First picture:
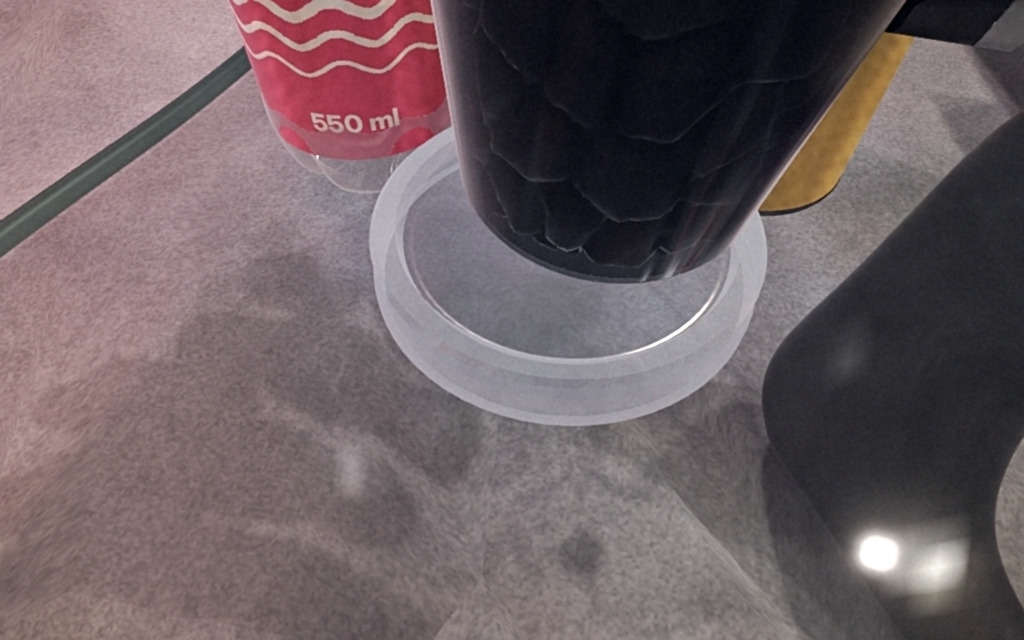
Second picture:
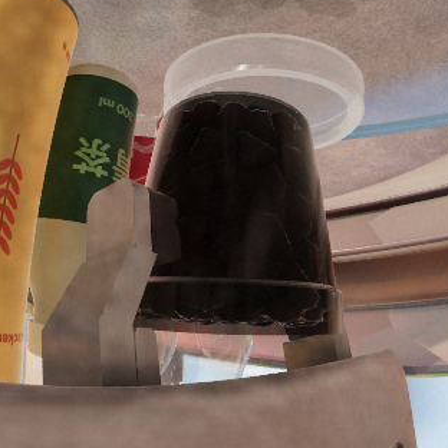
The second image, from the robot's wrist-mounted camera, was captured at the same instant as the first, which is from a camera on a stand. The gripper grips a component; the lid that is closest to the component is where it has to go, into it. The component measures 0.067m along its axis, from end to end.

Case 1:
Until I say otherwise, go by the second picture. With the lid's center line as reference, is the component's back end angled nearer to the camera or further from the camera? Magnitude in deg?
Nearer, 4 degrees

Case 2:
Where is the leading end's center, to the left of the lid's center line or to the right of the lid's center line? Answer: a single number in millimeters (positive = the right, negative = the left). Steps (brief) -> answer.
Leading end at (235, 130), lid at (263, 121)
Gap along the axis ≈ 3.7 mm
Pushed straight in, it lands at (235, 120)
Its miss has a component of 28.1 px to the left
Scale that way ≈ 2.92 px/mm
Offset = 28.1 / 2.92 = 9.6 mm
Final answer: -9.6

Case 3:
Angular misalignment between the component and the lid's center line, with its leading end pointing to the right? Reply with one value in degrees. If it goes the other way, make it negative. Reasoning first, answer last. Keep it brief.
Leading end at (235, 130)
50 mm back along its center line: (230, 279)
If it were straight, that would be at (230, 280)
The difference has a component of 0.6 px to the right
At about 3.35 px/mm, that's 0.6 / 3.35 = 0.2 mm
Its back end leans asin(0.2 / 50) = 0° that way
Final answer: 0
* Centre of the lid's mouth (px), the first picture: (566, 216)
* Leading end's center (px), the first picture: (604, 173)
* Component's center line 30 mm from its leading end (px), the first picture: (641, 9)
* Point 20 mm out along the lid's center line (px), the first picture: (576, 118)
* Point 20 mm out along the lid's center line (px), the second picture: (263, 176)
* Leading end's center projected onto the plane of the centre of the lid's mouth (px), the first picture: (602, 189)

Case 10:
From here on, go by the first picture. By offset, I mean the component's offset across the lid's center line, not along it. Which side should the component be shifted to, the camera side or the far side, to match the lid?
The camera side, 7.8 mm.

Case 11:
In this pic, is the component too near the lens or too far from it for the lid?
Too far

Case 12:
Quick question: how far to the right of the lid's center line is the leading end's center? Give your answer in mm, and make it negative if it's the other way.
5.7

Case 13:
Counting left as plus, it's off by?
-5.7 mm
